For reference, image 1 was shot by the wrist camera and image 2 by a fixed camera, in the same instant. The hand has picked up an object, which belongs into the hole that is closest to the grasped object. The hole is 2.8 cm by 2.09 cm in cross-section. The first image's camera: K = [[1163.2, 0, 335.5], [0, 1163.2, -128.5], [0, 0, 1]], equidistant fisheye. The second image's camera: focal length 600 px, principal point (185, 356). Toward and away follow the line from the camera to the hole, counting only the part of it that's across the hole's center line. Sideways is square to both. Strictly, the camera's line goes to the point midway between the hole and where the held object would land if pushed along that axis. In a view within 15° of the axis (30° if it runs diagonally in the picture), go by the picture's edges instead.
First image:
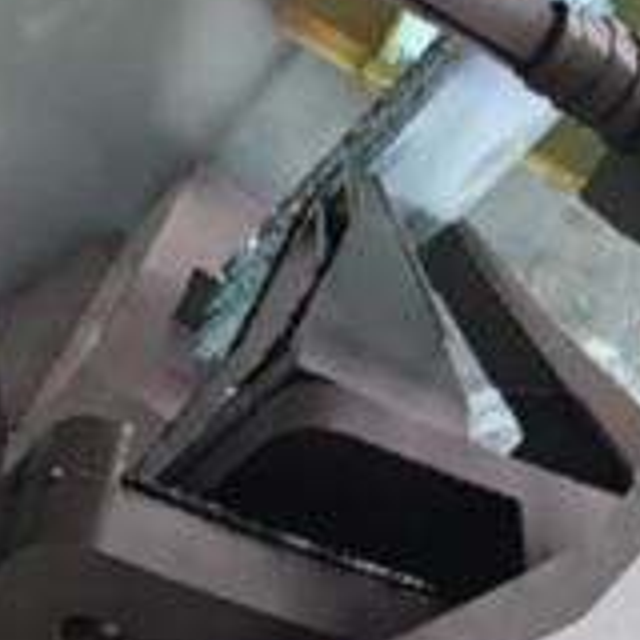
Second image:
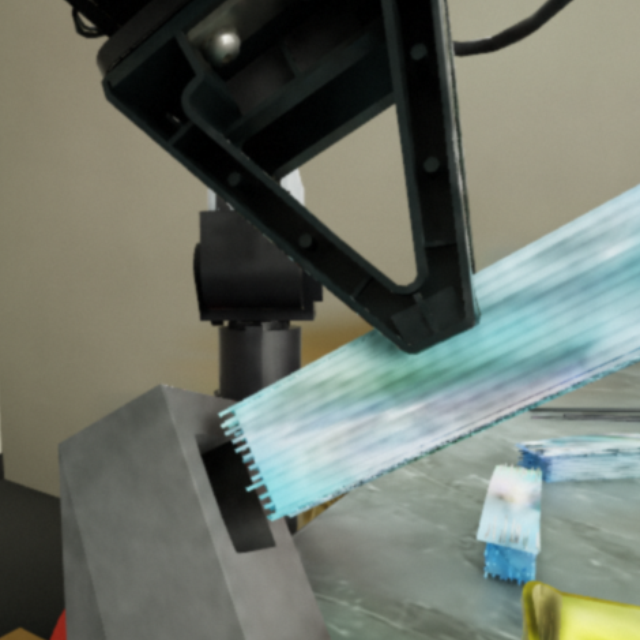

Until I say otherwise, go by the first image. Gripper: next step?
Twist the object 2° clockwise, as seen from its rear end. Shift the object 2.5 mm left and 2.1 mm away from the camera. Then slide it straight in.
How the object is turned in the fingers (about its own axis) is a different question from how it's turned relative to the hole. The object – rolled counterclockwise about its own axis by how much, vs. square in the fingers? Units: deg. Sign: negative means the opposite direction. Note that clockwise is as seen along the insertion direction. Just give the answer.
-8
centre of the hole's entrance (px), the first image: (218, 336)
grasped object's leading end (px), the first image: (241, 332)
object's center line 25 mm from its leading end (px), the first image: (310, 262)
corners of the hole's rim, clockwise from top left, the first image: (196, 264), (277, 320), (242, 412), (152, 354)
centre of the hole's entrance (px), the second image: (235, 490)
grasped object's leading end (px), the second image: (253, 467)
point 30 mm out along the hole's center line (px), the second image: (350, 438)
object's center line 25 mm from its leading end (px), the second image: (351, 419)
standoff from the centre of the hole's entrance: 7.2 mm
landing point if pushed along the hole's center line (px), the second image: (227, 479)
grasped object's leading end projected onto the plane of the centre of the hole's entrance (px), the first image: (221, 350)
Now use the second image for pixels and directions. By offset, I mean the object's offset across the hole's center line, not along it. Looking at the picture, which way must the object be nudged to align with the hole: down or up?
Down
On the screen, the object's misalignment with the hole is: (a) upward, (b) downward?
(a) upward
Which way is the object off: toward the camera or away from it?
Toward the camera, 1.2 mm.
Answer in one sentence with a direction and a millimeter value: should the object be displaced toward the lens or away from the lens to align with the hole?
It should be displaced 1.2 mm away from the lens.
